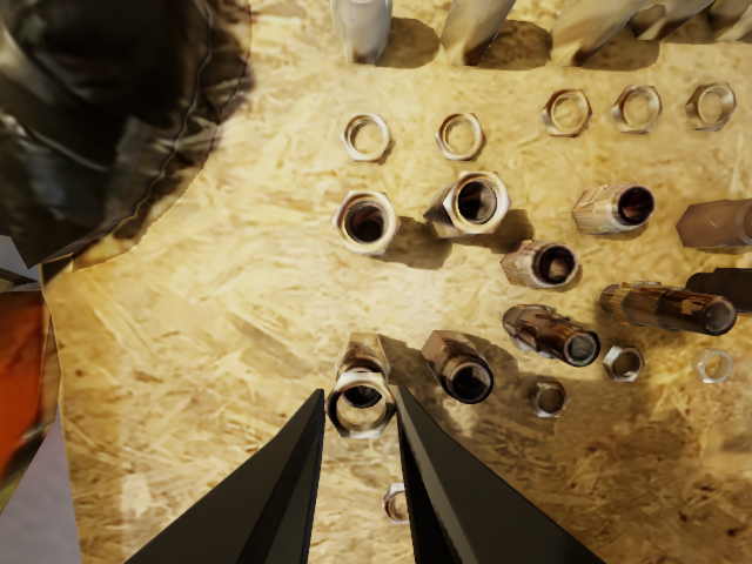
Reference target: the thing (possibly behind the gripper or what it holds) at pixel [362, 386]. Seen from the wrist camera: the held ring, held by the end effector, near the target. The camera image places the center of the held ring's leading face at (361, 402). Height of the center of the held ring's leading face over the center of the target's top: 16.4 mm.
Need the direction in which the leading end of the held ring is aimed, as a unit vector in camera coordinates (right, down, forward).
[-0.05, -0.14, 0.99]

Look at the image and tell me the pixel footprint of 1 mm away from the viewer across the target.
2.1

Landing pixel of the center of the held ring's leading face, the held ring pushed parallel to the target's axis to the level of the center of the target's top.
(361, 383)

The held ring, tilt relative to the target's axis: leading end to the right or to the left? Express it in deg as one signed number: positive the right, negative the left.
-1

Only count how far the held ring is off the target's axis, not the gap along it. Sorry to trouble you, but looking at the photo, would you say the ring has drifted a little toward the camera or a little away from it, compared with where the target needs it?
toward

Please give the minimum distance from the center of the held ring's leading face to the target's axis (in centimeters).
0.2 cm
